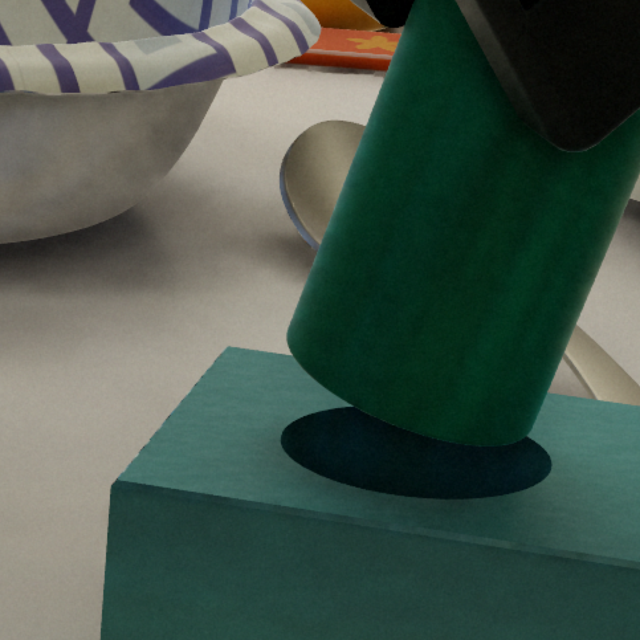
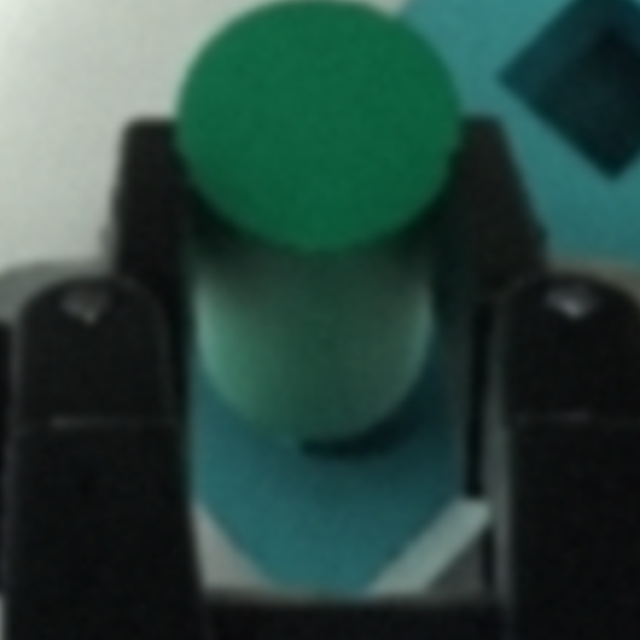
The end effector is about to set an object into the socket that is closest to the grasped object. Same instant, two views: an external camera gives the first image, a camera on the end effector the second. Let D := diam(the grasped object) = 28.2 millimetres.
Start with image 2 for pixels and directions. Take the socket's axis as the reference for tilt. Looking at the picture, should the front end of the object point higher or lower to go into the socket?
higher
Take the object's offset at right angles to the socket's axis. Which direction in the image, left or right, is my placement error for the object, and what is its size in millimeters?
Left, 3 mm
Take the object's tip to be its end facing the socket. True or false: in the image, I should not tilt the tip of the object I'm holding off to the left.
True
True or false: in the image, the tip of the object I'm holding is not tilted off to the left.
False
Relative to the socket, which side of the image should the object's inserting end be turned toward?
Right
